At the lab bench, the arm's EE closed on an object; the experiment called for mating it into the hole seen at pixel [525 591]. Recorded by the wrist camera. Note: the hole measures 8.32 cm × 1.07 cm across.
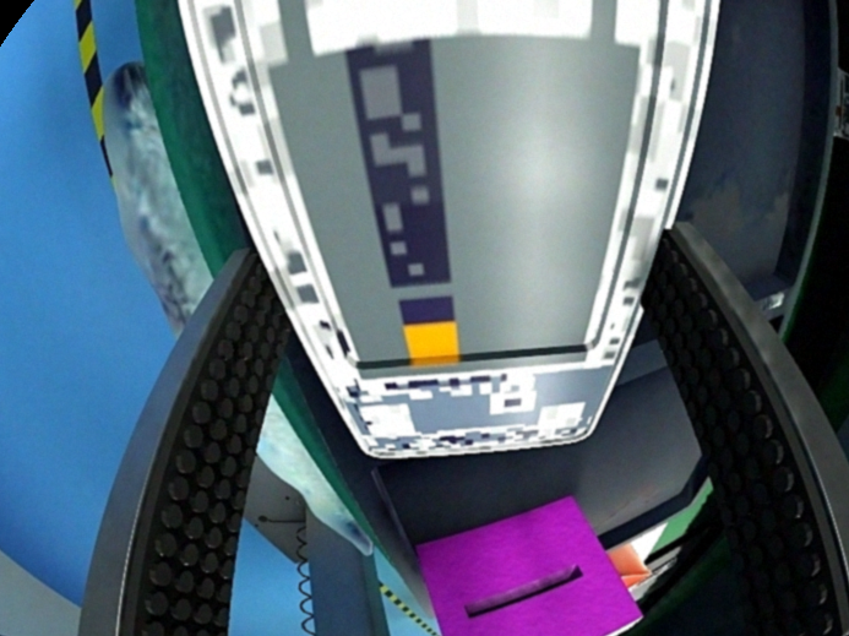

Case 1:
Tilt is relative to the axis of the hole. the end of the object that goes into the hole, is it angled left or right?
left

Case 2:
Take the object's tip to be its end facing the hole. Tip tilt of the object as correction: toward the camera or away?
As correction, the tip should be tilted 13.5° toward the camera.

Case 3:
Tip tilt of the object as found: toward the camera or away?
As found, the tip is tilted 13.5° away from the camera.

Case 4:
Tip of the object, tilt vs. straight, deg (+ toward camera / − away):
-13.5°

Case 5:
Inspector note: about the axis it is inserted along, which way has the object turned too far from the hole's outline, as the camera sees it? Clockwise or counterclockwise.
clockwise

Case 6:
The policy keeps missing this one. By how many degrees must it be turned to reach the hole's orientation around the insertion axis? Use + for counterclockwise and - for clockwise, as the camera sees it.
14.5°

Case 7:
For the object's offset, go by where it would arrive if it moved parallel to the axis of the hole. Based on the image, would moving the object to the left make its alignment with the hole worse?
Yes

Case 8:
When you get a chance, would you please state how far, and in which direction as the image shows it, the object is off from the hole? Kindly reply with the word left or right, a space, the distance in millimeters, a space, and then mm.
left 26 mm

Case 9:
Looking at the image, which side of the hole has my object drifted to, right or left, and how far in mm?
Left, 26 mm
